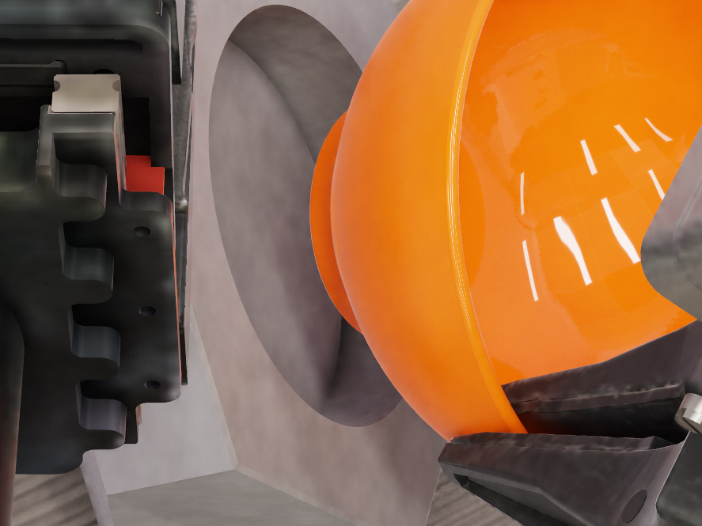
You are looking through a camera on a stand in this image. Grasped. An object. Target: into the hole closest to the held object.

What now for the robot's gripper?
Swing the object's back end 8° up in the image and 11° farther from the camera, pivoting on its leading end. Move the object 4 mm up in the image and 5 mm farther from the camera. Then push it straight in.

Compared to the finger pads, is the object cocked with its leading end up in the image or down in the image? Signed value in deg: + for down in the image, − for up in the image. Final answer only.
13
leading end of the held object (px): (382, 220)
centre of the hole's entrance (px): (322, 214)
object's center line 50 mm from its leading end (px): (597, 206)
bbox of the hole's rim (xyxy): [208, 5, 423, 426]
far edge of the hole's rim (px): (412, 193)
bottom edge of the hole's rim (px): (373, 424)
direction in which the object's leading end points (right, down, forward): [-0.79, 0.04, 0.61]
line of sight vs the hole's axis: 63°
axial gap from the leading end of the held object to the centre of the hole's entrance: 15 mm
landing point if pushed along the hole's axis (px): (317, 236)
